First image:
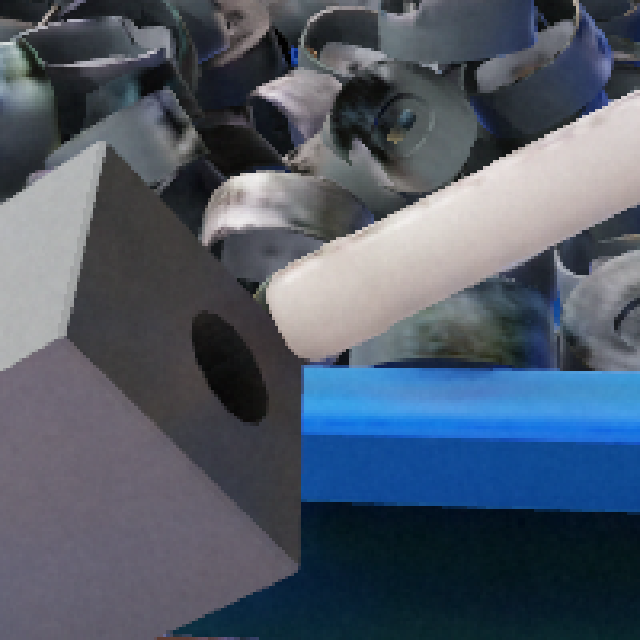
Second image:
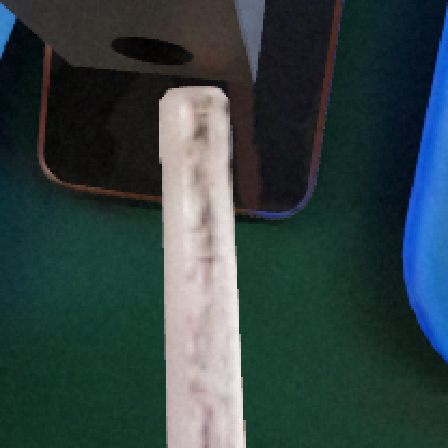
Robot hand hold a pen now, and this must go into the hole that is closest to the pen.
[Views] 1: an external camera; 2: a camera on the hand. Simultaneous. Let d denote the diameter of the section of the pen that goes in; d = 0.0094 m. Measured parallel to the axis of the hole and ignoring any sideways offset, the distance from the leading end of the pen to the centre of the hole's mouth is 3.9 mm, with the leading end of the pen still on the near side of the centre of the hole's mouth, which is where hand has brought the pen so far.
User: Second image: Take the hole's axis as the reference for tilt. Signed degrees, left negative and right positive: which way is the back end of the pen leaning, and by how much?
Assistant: +11°
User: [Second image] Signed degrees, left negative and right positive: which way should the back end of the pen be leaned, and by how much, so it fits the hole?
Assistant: -11°
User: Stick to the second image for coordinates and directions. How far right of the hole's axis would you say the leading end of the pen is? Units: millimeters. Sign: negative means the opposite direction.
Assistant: +6.2
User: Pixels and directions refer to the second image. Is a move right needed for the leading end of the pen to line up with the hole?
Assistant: No
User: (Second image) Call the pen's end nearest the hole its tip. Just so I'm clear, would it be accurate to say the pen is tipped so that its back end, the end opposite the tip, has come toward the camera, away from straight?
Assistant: No
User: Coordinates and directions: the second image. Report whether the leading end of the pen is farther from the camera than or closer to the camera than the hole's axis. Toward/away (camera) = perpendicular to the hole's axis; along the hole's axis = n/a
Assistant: Farther
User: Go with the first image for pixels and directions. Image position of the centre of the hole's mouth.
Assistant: (230, 367)
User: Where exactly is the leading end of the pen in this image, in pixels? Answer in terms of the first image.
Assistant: (283, 323)
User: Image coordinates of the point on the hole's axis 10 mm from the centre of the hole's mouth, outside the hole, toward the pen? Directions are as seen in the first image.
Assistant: (321, 316)
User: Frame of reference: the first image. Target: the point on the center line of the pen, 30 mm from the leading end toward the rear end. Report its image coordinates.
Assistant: (586, 172)
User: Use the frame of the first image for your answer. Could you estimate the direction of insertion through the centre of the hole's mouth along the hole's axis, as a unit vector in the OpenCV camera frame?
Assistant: [-0.76, 0.49, 0.43]
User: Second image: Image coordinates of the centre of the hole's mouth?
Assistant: (151, 51)
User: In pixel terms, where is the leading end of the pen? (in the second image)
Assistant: (193, 90)
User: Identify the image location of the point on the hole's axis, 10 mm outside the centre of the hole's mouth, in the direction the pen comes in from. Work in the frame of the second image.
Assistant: (137, 127)
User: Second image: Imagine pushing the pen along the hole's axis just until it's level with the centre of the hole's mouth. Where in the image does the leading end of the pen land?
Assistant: (198, 61)
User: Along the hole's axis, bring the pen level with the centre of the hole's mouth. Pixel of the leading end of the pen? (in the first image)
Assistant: (249, 342)
